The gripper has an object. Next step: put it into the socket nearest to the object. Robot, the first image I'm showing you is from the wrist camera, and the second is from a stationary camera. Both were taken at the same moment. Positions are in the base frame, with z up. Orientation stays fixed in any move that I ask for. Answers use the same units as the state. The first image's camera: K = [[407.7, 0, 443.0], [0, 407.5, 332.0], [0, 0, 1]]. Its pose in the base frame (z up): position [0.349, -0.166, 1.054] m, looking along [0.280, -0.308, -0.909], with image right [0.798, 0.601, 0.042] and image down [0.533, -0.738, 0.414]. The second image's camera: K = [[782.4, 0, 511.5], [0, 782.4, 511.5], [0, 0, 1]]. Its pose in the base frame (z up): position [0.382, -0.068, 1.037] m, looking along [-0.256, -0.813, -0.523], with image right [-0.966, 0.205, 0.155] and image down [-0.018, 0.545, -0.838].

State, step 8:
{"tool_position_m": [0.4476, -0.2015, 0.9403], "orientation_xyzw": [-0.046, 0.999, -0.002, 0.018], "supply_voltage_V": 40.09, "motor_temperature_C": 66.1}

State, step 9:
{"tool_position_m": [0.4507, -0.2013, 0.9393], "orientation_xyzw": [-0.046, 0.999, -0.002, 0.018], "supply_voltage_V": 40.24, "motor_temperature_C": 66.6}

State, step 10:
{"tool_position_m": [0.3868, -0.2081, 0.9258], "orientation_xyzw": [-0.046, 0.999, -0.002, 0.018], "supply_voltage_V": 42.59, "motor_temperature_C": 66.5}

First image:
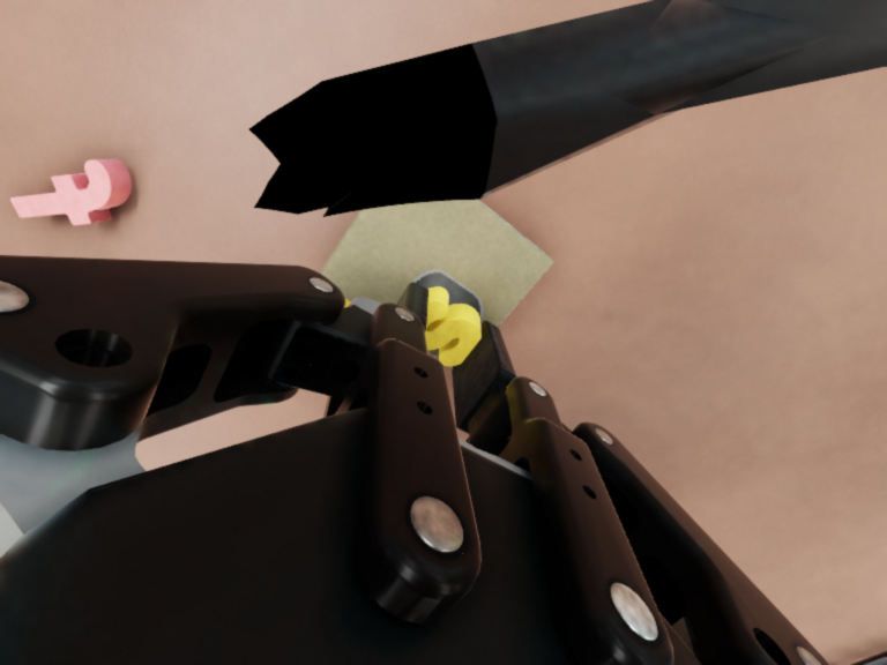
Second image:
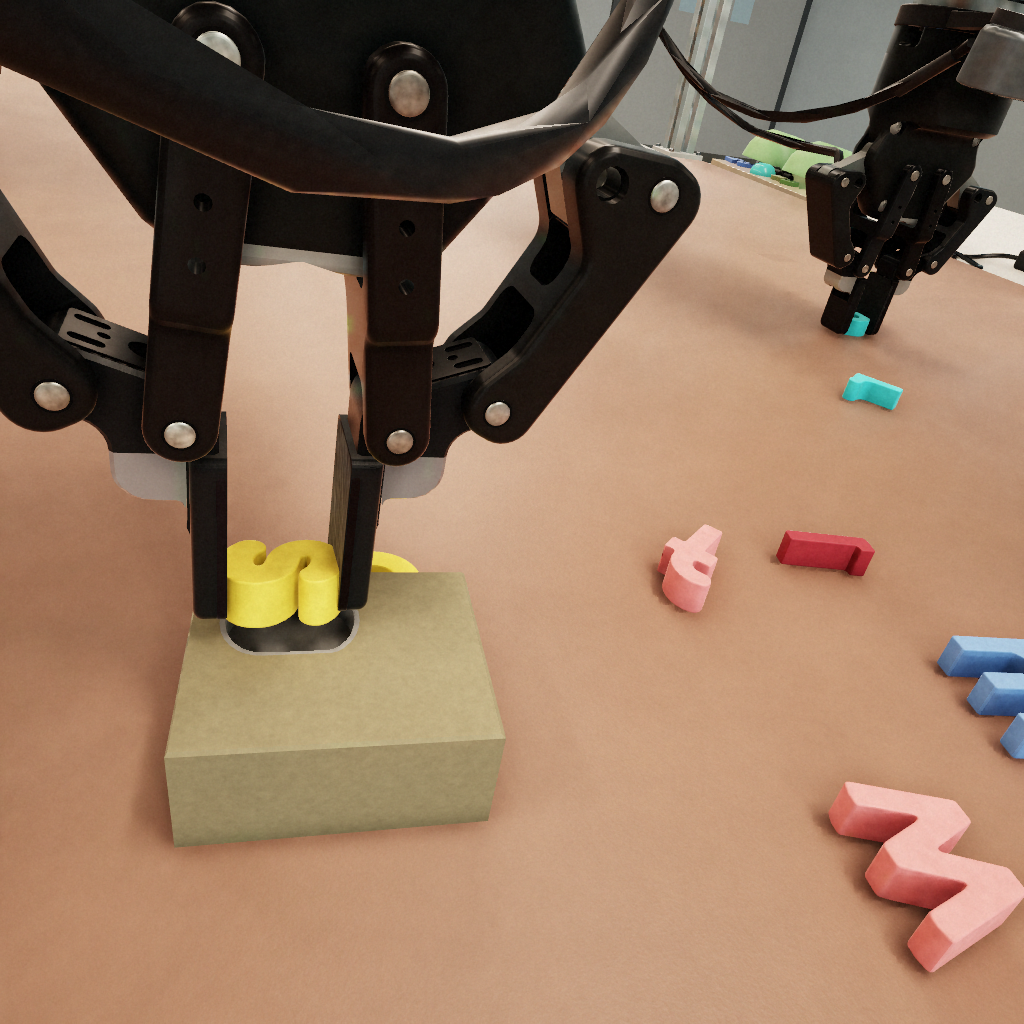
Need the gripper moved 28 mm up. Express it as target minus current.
[0.0000, 0.0000, 0.0280]

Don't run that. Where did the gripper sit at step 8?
[0.4476, -0.2015, 0.9403]

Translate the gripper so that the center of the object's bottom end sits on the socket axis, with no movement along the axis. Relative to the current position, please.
[-0.0019, 0.0019, 0.0000]
